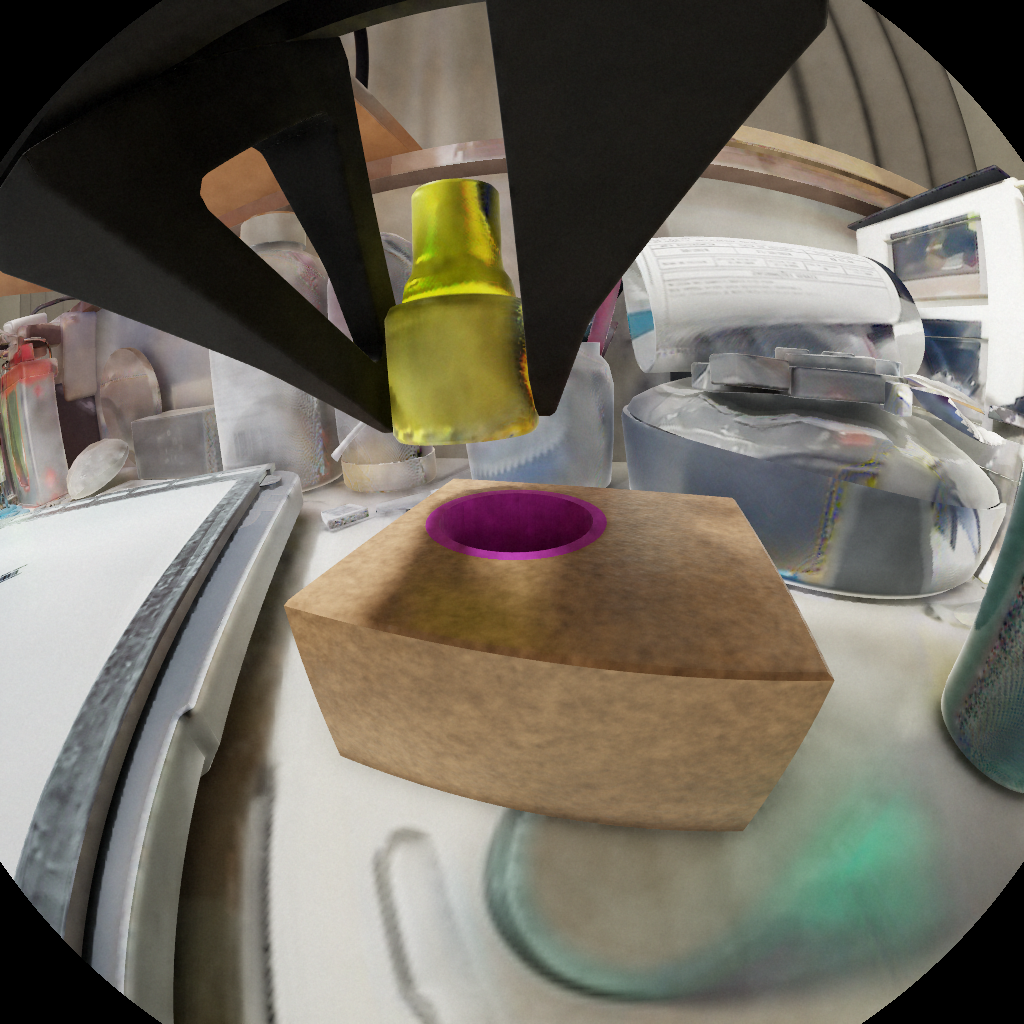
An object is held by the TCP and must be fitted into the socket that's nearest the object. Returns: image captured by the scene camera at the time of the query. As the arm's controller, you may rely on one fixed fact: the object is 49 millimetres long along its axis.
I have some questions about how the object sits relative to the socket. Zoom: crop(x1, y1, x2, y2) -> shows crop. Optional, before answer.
crop(310, 100, 850, 640)
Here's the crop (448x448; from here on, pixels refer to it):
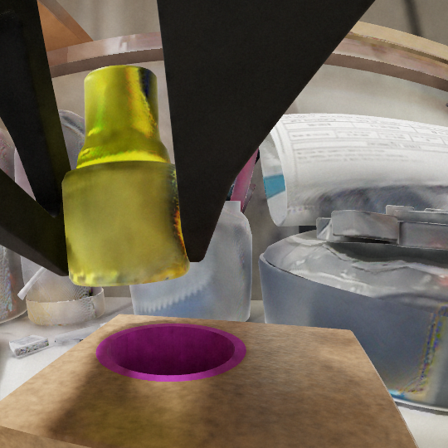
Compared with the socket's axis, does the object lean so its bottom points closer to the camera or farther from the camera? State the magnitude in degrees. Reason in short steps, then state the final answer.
If it were straight, the object would be seen about 80° from end-on
It's seen about 81° from end-on
Its top leans 81 - 80 = 1° farther from the camera, so its bottom points closer to the camera
Final answer: 1° closer
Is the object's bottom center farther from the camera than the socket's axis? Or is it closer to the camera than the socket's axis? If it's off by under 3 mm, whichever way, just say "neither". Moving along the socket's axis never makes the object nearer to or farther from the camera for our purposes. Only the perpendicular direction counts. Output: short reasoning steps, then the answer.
Bottom at (129, 275), socket at (170, 346)
Gap along the axis ≈ 15.3 mm
Pushed straight in, it lands at (132, 337)
Its miss has a component of 10.7 px farther from the camera
Scale that way ≈ 1.48 px/mm
Offset = 10.7 / 1.48 = 7.2 mm
Final answer: farther
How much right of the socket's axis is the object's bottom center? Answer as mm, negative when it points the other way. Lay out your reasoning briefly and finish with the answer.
Bottom at (129, 275), socket at (170, 346)
Gap along the axis ≈ 15.3 mm
Pushed straight in, it lands at (132, 337)
Its miss has a component of 37.0 px left
Scale that way ≈ 4.23 px/mm
Offset = 37.0 / 4.23 = 8.7 mm
Final answer: -8.7
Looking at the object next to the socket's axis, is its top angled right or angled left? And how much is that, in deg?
1° left
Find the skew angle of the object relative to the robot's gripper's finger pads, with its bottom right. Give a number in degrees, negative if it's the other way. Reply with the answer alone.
1
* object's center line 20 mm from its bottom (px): (124, 190)
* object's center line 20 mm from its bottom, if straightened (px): (126, 189)
